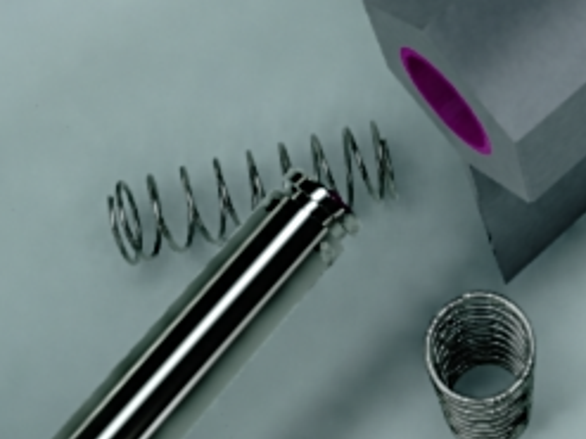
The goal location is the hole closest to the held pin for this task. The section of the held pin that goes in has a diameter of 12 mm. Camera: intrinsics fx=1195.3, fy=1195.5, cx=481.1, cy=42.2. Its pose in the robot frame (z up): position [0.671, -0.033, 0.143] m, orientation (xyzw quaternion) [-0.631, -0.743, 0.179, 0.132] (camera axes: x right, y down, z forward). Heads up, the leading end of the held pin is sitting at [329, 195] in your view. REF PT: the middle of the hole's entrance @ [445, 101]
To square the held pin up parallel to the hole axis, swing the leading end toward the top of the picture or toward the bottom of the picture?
Down
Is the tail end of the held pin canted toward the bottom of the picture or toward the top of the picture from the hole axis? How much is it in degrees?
9° down
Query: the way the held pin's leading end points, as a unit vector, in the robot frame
[-0.87, 0.49, 0.03]
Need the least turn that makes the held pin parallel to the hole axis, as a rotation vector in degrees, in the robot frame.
[-1, -1, -9]
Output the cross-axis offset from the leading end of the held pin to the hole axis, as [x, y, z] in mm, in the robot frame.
[-0.5, -0.7, -3.4]
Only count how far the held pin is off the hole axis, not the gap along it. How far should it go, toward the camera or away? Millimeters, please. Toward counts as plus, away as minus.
-3.5 mm
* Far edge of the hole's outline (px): [435, 109]
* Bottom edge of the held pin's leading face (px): [364, 226]
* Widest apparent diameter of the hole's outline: 118 px
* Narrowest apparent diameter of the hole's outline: 26 px
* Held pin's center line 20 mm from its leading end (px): [221, 319]
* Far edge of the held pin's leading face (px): [325, 199]
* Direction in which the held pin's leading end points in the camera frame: [0.63, -0.72, 0.29]
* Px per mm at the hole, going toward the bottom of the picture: 7.4
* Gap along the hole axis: 20.4 mm
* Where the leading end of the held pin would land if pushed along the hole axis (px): [448, 96]
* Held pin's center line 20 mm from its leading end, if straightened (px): [203, 301]
